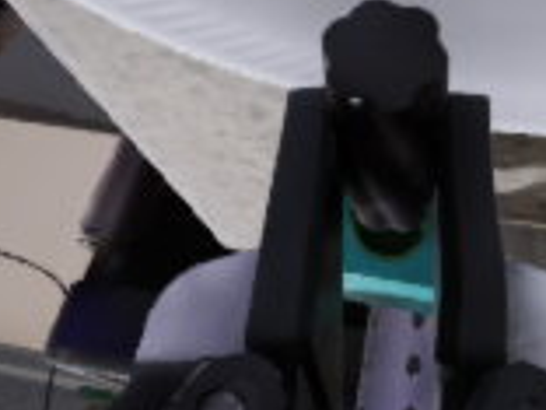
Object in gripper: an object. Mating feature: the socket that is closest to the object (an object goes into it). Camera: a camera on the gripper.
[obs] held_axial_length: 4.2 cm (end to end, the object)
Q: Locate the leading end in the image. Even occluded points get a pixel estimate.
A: (390, 187)

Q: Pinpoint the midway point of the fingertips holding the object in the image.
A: (383, 136)

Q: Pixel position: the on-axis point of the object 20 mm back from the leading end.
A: (384, 131)

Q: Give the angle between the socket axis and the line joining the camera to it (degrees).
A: 19 deg

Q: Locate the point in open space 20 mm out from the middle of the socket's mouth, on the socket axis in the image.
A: (382, 183)

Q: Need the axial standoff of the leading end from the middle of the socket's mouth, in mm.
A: 42.6 mm

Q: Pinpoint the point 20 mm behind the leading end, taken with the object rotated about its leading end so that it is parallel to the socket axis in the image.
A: (383, 135)

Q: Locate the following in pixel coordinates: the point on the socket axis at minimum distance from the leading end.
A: (375, 135)

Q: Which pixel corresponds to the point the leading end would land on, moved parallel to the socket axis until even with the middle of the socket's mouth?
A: (400, 260)

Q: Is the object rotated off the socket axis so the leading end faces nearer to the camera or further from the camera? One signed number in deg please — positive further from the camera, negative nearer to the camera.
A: -2

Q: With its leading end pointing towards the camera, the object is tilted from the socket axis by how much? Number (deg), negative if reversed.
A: 2

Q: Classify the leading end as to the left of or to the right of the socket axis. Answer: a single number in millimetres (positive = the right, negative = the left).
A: 1.3

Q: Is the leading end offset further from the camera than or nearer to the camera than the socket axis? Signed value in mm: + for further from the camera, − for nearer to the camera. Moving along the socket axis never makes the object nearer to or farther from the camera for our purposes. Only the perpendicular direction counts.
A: -9.6

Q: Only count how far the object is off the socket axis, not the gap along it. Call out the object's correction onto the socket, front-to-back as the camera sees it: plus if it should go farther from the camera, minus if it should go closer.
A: +9.6 mm

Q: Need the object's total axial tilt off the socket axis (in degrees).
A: 2 deg
